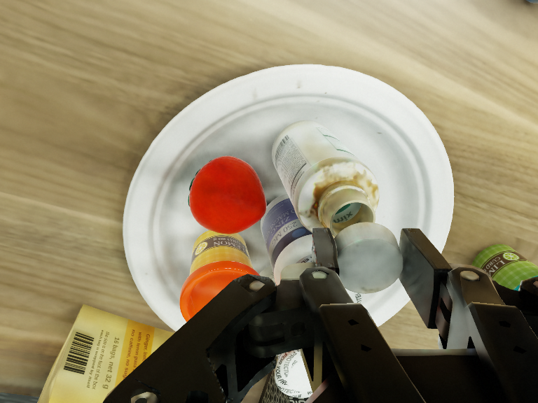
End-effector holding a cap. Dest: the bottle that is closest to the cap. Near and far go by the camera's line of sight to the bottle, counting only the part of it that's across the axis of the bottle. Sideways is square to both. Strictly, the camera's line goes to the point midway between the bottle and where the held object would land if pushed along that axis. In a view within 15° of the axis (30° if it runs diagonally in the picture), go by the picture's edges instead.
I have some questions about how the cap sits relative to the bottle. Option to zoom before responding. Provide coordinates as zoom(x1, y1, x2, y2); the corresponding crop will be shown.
zoom(270, 190, 390, 310)
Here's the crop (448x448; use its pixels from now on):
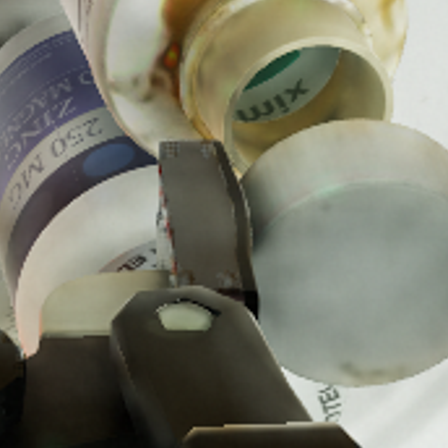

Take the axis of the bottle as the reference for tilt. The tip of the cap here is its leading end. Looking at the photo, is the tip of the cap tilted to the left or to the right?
To the right.

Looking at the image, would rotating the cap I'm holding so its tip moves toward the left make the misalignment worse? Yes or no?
No

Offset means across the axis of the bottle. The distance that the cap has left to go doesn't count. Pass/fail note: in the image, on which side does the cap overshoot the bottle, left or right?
Left

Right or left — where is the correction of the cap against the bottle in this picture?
Right

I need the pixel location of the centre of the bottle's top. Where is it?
(309, 117)

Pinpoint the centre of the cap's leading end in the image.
(347, 224)

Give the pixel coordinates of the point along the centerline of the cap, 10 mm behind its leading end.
(365, 282)

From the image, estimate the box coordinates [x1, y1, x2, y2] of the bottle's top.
[223, 37, 394, 194]

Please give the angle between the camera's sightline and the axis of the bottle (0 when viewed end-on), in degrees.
35.7

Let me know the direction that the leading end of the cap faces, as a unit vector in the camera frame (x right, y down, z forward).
[0.01, -0.49, 0.87]

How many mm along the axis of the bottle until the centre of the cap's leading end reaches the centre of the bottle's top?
20.8 mm

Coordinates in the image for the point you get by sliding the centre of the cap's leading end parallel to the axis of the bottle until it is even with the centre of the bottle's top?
(286, 128)

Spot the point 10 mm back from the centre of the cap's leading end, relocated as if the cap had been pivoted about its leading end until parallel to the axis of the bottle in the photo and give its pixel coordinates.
(382, 278)

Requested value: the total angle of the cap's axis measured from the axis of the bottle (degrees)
9.9
